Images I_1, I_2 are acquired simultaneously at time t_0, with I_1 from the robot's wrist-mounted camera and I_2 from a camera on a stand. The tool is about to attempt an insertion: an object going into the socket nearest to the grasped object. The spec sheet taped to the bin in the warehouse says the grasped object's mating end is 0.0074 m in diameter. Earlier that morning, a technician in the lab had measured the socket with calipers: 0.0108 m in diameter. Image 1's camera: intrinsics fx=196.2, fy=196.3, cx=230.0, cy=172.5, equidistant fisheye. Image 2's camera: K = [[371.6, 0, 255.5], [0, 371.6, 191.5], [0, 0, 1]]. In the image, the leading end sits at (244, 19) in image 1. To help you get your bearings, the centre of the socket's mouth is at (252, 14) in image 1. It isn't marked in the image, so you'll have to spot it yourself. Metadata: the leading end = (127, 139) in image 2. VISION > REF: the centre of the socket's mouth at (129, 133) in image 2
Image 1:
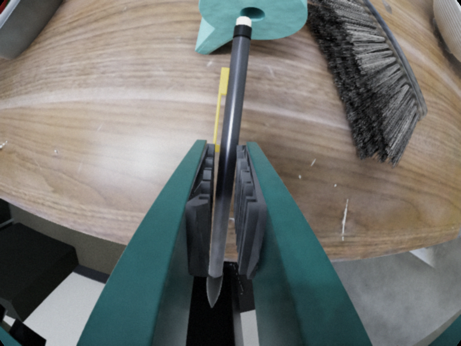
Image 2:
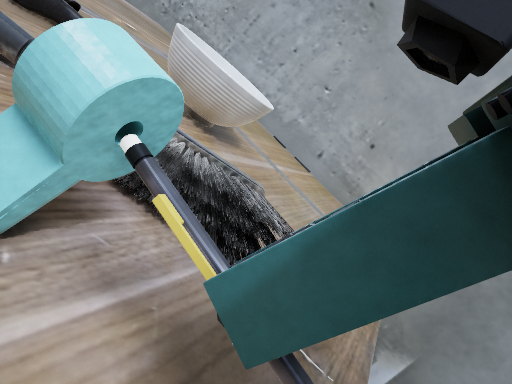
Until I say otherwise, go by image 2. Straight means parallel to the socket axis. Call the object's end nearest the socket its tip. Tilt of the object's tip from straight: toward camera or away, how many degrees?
Toward, 3°
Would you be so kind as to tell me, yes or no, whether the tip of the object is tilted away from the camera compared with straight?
No
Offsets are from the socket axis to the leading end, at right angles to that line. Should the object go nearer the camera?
No
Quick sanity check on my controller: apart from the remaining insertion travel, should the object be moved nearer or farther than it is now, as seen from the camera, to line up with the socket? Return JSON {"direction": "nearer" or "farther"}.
{"direction": "farther"}
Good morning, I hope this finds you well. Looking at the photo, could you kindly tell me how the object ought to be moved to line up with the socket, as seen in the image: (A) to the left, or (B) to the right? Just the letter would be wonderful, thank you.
B
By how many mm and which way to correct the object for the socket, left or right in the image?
2 mm right
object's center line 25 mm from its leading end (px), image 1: (237, 71)
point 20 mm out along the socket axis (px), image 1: (248, 52)
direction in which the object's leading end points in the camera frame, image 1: [0.11, -0.96, -0.25]
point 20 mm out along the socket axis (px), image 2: (164, 174)
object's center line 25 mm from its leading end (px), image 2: (168, 198)
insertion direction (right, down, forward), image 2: [-0.66, -0.70, 0.26]
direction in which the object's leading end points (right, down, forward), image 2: [-0.59, -0.77, 0.23]
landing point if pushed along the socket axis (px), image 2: (122, 133)
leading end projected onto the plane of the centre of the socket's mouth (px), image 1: (245, 13)
